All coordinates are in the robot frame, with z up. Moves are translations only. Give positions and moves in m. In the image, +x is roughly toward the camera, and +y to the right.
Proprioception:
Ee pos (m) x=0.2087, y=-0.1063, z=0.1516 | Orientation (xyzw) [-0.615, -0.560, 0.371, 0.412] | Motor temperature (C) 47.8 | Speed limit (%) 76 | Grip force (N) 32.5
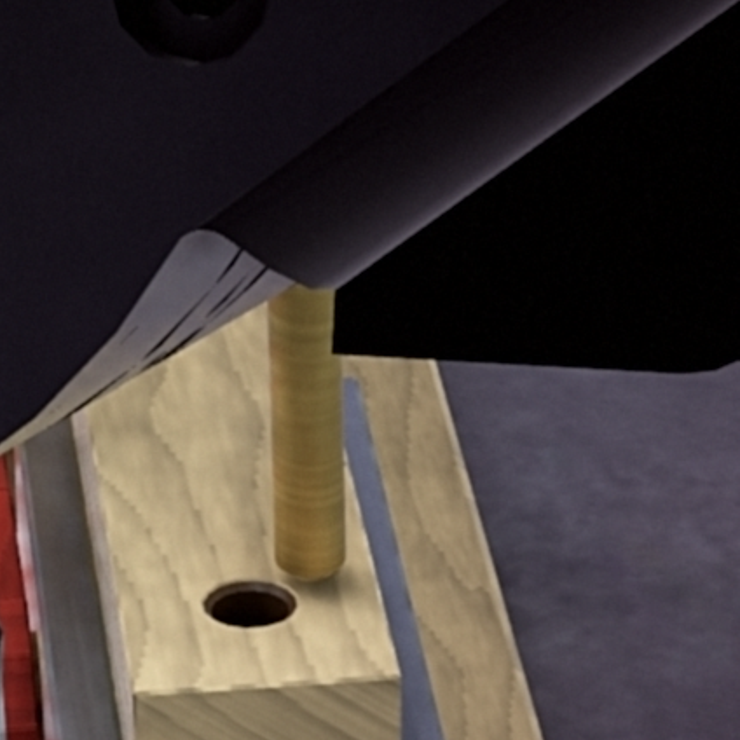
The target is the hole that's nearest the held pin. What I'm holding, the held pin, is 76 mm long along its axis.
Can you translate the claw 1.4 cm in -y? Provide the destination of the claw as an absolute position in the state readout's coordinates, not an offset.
x=0.2087, y=-0.1203, z=0.1516
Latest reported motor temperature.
47.8 C
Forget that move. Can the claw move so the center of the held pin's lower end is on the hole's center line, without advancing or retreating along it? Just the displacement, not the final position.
x=0.0043, y=-0.0048, z=0.0000
